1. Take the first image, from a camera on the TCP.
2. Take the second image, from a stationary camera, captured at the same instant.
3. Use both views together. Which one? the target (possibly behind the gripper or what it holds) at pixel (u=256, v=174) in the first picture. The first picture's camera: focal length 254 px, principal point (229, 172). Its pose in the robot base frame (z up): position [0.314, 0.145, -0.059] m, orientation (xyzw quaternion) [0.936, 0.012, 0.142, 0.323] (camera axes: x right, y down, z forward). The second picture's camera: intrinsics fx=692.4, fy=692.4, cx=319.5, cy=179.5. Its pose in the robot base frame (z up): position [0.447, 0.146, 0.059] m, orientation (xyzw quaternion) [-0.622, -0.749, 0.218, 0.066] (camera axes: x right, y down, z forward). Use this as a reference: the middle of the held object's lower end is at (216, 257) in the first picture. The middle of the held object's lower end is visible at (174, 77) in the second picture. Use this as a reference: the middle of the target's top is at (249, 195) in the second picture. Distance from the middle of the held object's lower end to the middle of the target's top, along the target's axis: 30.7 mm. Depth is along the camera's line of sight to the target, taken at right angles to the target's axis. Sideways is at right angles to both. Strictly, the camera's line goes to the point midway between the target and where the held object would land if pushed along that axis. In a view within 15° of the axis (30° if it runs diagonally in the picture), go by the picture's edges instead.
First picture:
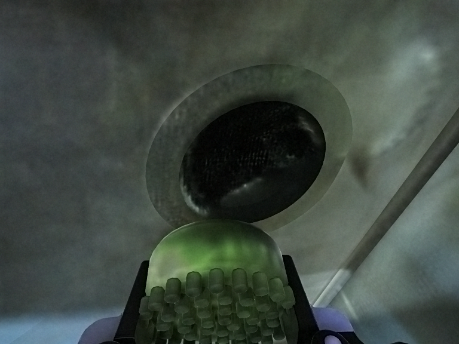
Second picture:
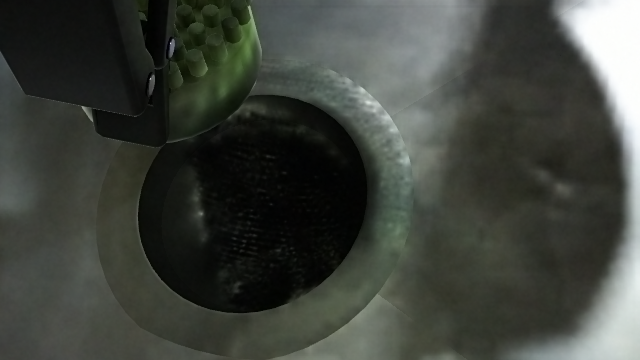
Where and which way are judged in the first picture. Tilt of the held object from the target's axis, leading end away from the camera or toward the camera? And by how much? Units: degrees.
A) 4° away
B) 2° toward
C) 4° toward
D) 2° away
A
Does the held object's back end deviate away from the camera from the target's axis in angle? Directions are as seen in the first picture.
no
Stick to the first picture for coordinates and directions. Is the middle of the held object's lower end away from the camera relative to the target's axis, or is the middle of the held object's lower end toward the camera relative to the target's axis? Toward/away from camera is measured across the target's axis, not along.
away
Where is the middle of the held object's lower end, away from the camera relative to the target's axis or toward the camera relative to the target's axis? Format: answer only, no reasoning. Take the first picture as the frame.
away
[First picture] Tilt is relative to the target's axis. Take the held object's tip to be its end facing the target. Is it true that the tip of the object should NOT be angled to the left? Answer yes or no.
no
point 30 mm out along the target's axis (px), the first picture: (278, 214)
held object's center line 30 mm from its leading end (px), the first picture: (219, 323)
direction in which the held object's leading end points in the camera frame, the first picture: [-0.08, -0.60, 0.79]
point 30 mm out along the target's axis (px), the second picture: (224, 158)
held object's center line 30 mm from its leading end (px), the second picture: (145, 9)
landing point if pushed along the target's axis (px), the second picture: (203, 121)
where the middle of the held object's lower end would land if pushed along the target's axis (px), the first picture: (205, 212)
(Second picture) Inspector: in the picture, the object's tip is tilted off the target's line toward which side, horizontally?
Left
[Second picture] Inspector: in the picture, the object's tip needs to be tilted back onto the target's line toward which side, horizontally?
Right
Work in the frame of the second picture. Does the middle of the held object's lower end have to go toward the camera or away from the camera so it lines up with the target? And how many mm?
toward, 38 mm
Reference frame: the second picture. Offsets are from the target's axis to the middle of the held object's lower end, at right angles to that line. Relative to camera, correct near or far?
Near
